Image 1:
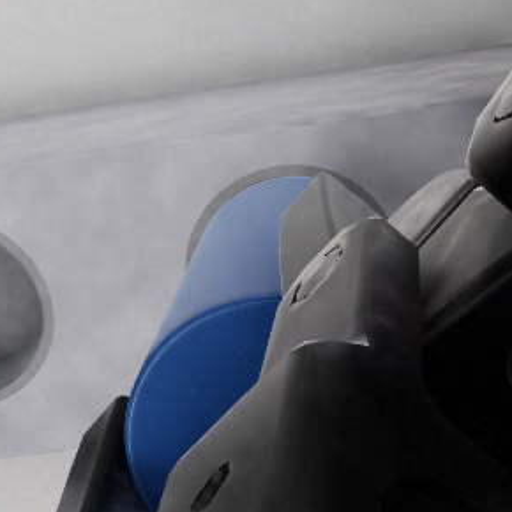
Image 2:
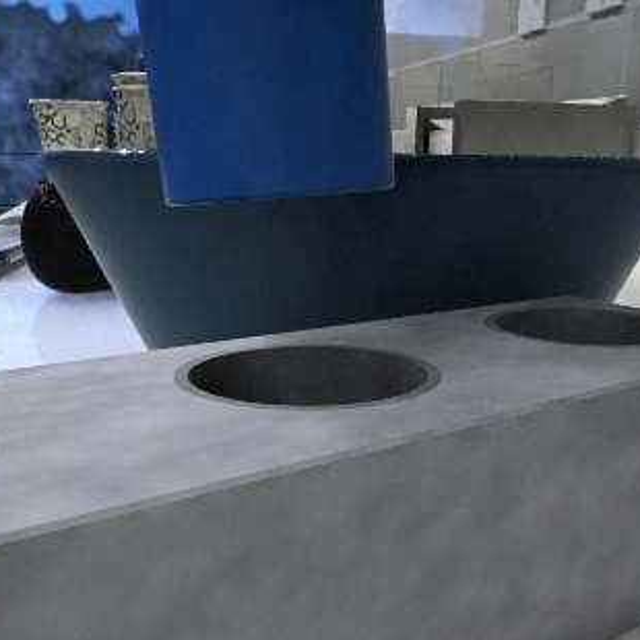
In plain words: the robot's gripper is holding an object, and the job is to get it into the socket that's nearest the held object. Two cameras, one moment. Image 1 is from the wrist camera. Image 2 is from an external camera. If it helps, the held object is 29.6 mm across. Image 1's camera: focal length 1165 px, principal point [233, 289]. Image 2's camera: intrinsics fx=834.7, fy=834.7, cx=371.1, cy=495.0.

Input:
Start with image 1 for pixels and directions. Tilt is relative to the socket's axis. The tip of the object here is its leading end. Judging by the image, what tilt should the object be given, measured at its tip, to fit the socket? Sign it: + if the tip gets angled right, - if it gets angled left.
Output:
-3°

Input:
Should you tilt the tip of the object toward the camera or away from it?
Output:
toward

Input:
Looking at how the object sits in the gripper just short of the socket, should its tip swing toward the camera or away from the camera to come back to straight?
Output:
Its tip should swing 5° toward the camera.

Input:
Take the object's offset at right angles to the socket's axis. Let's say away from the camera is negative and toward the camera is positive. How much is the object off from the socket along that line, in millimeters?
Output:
+6.9 mm
